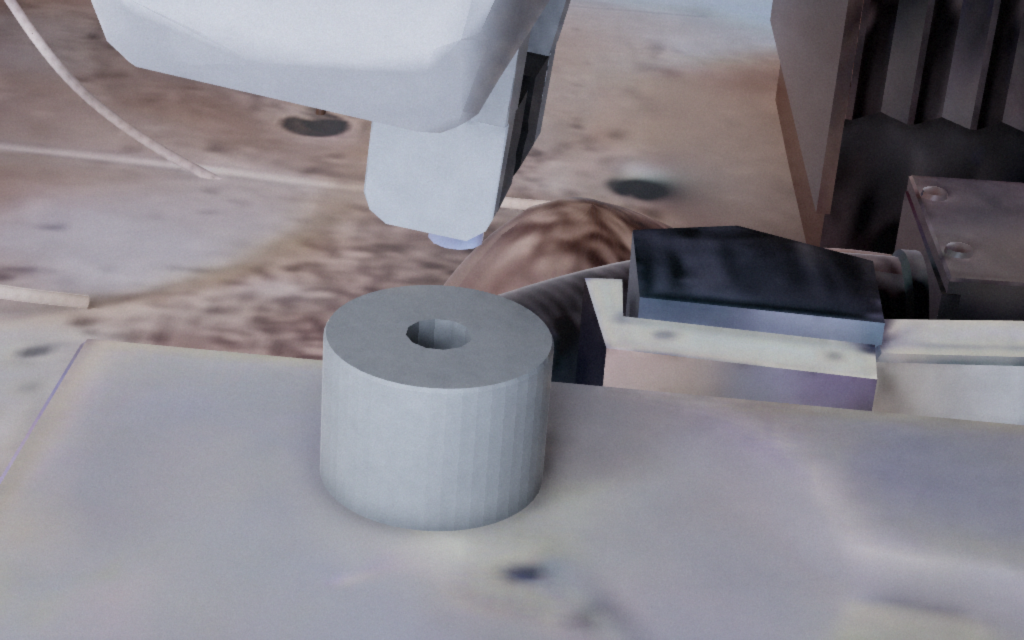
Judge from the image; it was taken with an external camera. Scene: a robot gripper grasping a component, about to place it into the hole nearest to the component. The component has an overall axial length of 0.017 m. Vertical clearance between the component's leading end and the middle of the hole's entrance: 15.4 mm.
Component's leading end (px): (455, 237)
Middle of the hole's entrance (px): (439, 334)
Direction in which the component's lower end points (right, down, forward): [-0.10, 0.88, 0.46]
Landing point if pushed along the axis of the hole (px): (450, 332)

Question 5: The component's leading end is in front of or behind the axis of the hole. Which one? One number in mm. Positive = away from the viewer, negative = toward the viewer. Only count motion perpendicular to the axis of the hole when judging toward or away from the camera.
0.7

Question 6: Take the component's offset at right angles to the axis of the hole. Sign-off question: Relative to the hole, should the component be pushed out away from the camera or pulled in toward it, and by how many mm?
In toward the camera, 0.7 mm

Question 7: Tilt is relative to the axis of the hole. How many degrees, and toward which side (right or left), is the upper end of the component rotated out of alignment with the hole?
2° to the right

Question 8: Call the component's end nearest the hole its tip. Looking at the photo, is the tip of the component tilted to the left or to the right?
To the left.
